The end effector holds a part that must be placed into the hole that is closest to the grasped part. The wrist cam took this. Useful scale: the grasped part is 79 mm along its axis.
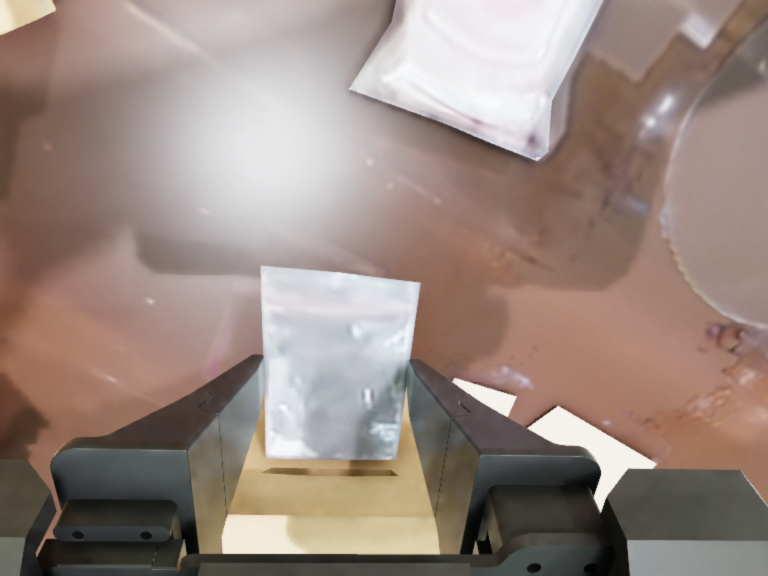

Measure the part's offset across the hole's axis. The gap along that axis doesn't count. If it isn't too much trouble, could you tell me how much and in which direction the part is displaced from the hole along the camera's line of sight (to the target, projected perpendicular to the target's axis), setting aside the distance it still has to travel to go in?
3.1 mm away from the camera
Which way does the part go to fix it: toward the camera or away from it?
Toward the camera, 3.1 mm.
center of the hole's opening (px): (330, 472)
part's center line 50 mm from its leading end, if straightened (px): (337, 346)
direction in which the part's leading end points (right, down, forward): [-0.06, 0.87, 0.49]
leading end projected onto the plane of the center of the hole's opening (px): (331, 466)
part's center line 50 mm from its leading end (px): (334, 346)
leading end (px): (331, 459)
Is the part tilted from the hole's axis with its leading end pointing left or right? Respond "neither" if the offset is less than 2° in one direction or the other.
neither
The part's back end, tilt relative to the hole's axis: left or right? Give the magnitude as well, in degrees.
left, 1°
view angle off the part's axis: 45°
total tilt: 1°
